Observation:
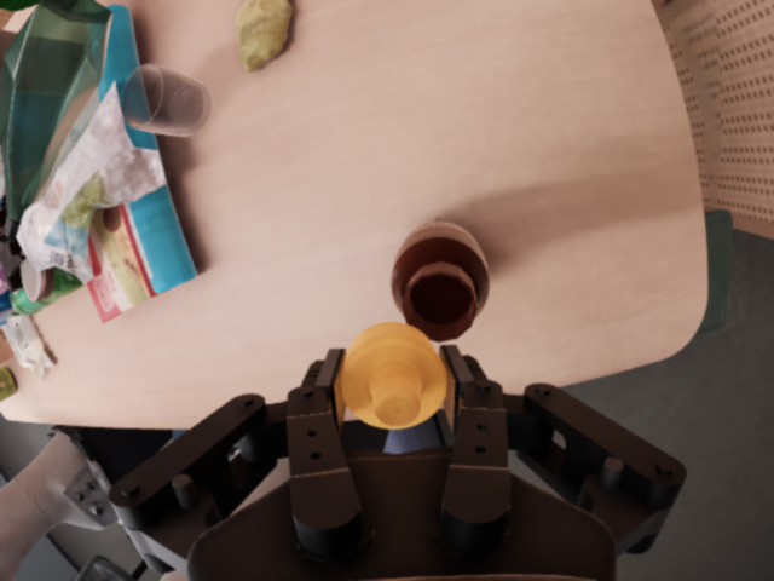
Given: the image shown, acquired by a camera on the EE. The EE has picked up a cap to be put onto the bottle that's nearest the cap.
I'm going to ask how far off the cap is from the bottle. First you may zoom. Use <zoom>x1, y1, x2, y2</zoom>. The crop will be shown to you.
<zoom>270, 220, 520, 470</zoom>
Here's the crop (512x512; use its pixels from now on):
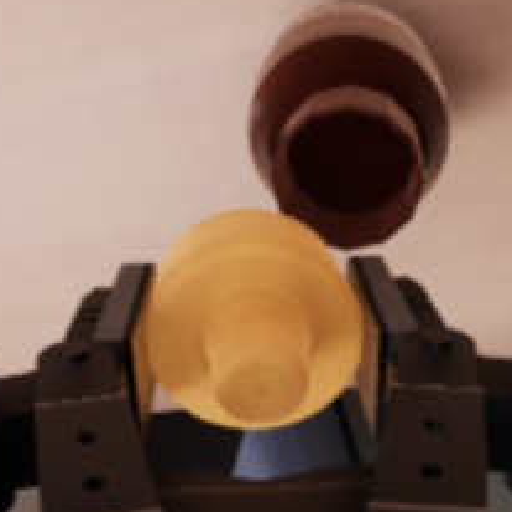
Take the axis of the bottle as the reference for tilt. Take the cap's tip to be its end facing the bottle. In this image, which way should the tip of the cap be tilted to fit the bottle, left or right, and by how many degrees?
Right, 11 degrees
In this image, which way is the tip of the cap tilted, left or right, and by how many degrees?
Left, 11 degrees
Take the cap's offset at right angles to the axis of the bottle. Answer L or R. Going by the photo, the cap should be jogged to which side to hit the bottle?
R
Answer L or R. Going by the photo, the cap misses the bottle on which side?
L
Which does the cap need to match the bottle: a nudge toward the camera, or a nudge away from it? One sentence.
It needs a nudge toward the camera.
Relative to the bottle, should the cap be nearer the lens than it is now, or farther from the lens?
Nearer
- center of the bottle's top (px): (347, 179)
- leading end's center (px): (248, 291)
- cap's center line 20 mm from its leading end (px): (250, 343)
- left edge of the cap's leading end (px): (157, 273)
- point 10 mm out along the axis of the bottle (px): (344, 195)
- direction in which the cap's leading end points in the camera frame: [-0.01, -0.30, 0.95]
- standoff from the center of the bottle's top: 25.2 mm
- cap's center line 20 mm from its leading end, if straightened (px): (230, 341)
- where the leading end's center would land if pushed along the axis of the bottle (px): (267, 242)
